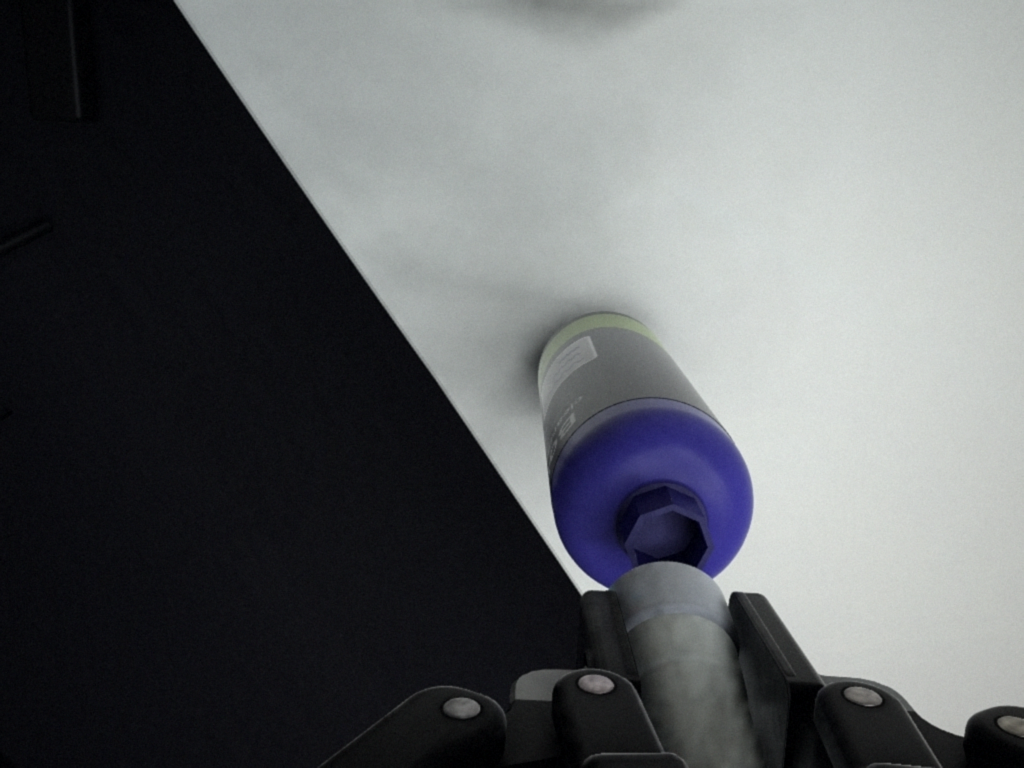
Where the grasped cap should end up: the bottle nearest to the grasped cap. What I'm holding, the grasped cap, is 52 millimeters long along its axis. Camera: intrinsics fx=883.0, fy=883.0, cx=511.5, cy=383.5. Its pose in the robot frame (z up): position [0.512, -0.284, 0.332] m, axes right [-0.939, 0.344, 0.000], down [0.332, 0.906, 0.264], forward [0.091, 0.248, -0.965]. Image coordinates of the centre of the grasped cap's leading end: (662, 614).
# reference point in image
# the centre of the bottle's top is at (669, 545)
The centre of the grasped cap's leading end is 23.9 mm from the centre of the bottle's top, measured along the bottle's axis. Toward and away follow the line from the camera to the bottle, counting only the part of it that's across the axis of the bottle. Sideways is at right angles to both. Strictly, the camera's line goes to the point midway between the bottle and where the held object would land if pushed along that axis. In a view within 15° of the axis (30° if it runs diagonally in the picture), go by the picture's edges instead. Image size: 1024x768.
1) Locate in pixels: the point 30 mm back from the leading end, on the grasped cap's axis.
(688, 725)

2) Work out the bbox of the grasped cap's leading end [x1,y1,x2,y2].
[598, 560, 726, 667]

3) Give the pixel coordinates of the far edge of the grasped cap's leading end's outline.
(680, 664)

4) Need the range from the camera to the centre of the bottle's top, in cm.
20.1 cm

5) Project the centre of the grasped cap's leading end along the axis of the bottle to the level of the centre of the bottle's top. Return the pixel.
(644, 559)

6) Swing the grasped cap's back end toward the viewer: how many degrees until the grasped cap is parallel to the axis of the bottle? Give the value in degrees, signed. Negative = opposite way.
5

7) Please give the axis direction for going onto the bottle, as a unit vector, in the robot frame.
[0.00, 0.00, -1.00]

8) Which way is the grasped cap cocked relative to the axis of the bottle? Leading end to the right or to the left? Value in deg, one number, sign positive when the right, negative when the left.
3

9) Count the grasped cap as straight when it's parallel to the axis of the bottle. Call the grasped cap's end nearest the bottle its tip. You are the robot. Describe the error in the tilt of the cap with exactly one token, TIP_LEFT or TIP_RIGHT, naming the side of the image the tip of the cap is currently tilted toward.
TIP_RIGHT

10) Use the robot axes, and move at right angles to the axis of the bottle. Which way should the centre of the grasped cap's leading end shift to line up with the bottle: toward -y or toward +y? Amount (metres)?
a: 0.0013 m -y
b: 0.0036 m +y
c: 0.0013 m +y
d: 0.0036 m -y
a

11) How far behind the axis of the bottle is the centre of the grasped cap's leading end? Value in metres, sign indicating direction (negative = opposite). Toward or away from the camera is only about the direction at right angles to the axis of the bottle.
0.0013

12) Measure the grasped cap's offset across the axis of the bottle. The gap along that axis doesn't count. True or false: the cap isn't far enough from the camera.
False

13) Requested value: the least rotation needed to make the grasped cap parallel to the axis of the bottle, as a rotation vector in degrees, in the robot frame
[5, -3, 0]

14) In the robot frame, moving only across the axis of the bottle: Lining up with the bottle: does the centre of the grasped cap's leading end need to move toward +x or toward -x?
-x

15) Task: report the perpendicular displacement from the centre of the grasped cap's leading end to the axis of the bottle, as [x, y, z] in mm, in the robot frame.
[-6.2, -1.3, 0.0]
